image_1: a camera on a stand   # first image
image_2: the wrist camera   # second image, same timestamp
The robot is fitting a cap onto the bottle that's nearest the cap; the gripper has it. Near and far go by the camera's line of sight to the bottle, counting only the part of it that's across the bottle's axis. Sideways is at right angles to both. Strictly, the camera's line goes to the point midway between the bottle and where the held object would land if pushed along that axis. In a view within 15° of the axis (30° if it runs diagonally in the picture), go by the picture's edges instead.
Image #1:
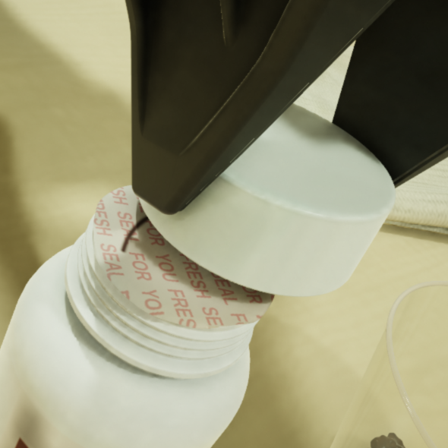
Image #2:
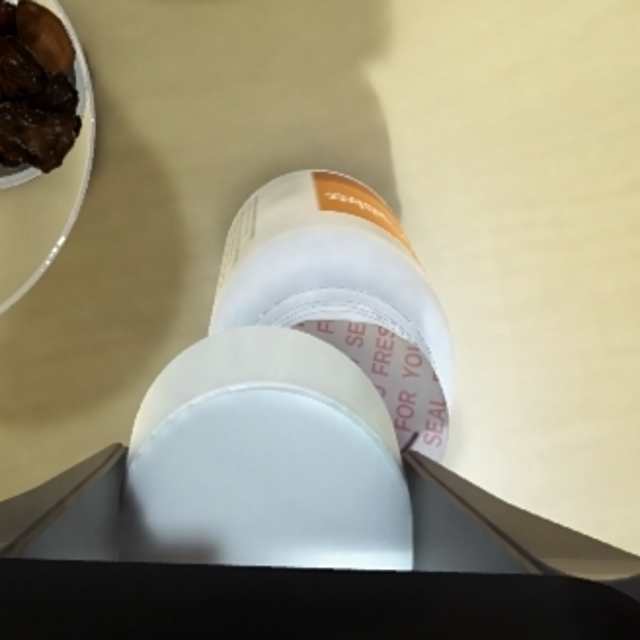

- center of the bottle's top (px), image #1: (188, 250)
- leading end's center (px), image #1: (246, 215)
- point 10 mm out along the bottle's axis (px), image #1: (210, 210)
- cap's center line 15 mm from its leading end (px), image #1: (278, 150)
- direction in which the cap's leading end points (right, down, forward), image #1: [-0.31, 0.80, 0.52]
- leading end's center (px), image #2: (263, 459)
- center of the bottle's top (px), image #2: (338, 426)
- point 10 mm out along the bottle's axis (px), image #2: (343, 458)
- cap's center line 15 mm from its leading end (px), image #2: (264, 527)
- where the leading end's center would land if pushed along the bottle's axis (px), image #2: (264, 441)
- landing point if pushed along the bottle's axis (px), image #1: (234, 235)

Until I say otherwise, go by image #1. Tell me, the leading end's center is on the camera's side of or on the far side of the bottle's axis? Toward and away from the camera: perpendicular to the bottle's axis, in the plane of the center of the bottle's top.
far side

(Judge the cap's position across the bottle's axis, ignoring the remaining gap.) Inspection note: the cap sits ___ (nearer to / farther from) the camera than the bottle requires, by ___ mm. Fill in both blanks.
Farther from, 12 mm

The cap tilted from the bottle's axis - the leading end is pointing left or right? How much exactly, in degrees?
right, 5 deg

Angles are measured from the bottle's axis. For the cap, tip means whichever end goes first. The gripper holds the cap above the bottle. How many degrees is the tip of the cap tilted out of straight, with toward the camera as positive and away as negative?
+2°

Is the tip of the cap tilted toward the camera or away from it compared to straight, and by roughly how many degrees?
Toward the camera, 2°

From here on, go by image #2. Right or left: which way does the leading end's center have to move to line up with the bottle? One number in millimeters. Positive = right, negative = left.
13

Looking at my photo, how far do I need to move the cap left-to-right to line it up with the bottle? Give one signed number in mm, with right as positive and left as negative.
+13 mm
